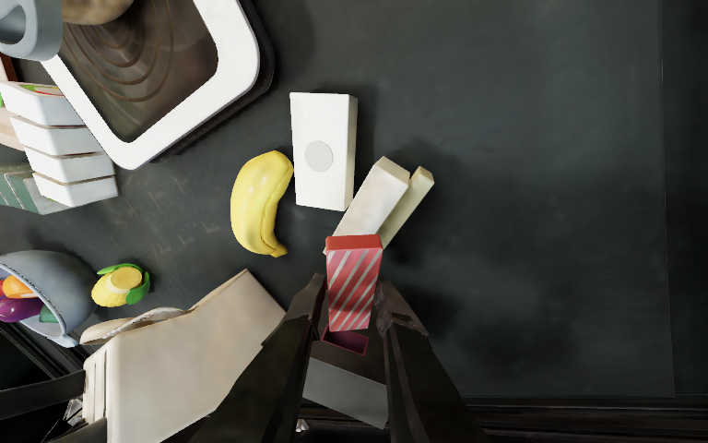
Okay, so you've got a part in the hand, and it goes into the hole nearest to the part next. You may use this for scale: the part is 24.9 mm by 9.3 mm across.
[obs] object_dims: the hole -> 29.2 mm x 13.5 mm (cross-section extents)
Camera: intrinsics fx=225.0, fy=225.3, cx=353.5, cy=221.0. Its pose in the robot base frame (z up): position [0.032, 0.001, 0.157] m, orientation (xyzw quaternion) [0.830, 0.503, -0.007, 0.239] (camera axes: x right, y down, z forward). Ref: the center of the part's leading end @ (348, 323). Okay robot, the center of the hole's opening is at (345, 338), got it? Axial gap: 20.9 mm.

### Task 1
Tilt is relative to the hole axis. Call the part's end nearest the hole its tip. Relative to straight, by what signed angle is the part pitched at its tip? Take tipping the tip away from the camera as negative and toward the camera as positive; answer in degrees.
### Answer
-14°
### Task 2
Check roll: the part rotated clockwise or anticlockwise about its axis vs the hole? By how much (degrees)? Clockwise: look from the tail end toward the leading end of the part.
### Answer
23° anticlockwise
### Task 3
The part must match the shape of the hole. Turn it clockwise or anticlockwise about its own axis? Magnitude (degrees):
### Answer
23° clockwise
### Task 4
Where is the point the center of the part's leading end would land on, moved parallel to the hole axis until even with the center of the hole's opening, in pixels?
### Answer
(344, 344)
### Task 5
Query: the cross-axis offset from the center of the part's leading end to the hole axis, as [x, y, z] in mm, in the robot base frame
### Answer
[-0.3, -0.4, -4.3]
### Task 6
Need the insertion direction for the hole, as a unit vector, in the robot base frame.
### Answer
[0.77, -0.64, 0.00]
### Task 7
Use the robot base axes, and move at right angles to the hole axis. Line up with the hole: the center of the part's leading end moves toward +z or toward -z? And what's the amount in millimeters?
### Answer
4 mm -z
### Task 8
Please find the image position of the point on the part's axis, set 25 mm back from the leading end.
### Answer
(349, 302)
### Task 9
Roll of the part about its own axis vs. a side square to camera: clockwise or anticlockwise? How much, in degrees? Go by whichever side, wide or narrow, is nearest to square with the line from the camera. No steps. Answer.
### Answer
10° anticlockwise
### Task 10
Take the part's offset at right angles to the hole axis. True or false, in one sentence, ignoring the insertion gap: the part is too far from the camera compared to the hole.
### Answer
False, it is not too far from the camera.
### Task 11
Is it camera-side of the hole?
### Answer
Yes.
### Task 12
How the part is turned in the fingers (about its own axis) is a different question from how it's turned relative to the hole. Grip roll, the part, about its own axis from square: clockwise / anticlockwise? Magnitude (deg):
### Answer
8° anticlockwise
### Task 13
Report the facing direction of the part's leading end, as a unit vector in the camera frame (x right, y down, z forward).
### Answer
[-0.05, 0.77, 0.64]
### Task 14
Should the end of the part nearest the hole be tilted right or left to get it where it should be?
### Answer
left
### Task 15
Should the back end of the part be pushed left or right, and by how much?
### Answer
Right, 4°
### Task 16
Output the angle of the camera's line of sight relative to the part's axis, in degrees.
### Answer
26
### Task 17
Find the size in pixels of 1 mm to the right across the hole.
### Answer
1.4
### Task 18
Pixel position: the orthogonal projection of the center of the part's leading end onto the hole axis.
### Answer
(349, 318)
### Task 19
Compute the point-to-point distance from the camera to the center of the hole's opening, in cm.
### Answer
18.1 cm
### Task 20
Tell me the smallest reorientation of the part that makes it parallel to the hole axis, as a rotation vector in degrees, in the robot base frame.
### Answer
[-9, -11, -2]
